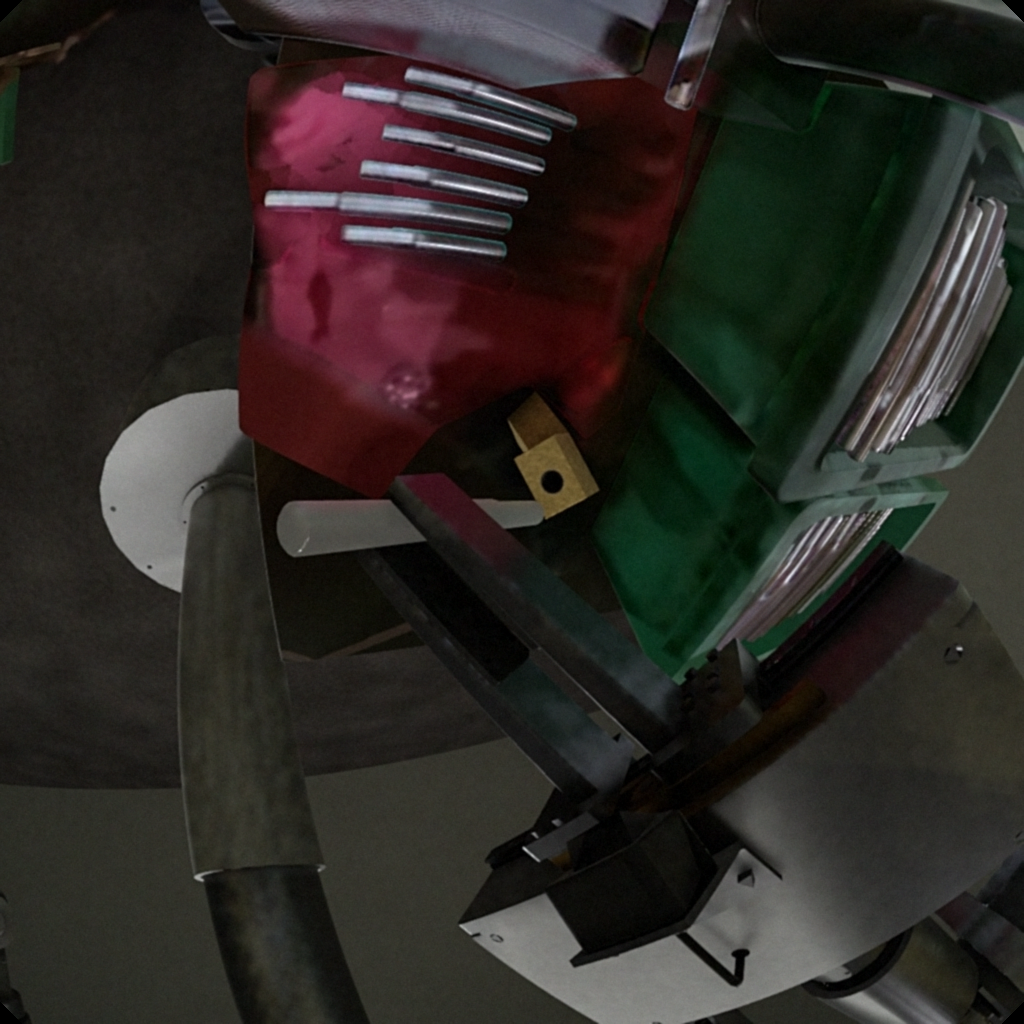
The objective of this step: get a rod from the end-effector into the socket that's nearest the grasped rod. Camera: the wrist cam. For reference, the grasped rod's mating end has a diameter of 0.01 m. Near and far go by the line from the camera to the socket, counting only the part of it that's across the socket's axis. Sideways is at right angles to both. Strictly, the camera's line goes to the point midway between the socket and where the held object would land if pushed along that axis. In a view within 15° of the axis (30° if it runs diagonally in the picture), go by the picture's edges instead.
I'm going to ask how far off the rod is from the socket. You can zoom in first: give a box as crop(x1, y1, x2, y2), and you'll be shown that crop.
crop(490, 450, 590, 550)
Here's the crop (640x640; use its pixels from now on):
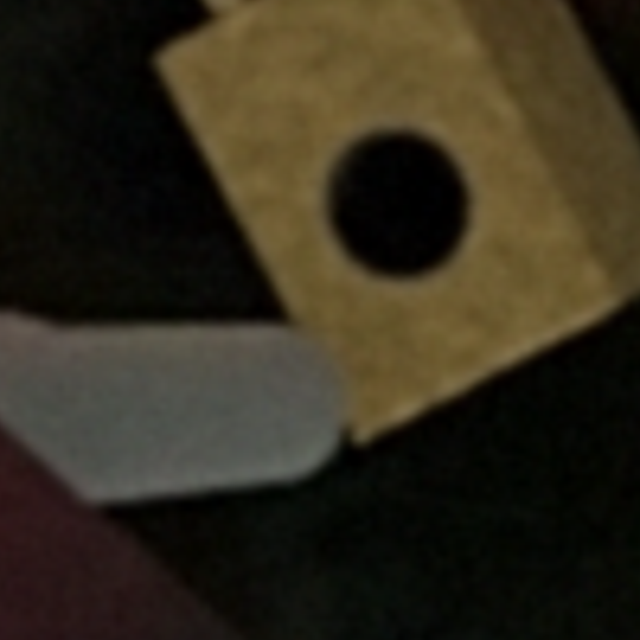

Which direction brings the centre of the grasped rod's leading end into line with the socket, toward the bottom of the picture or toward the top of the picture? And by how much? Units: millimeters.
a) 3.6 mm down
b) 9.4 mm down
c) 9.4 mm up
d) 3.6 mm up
c

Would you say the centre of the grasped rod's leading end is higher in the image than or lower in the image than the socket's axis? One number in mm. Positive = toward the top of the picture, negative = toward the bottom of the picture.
-9.4

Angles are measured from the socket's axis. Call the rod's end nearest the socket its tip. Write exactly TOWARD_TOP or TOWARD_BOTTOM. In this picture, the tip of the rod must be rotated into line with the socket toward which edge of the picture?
TOWARD_TOP
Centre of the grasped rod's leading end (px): x=283, y=402
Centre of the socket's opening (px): x=397, y=204
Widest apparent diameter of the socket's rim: 145 px
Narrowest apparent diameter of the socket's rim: 133 px
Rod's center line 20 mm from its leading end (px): x=147, y=411
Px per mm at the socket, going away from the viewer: 12.8
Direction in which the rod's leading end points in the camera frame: [0.44, -0.03, 0.90]
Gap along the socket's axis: 25.9 mm
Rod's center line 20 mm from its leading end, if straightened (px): x=155, y=465
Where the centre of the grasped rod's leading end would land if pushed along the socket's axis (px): x=418, y=335
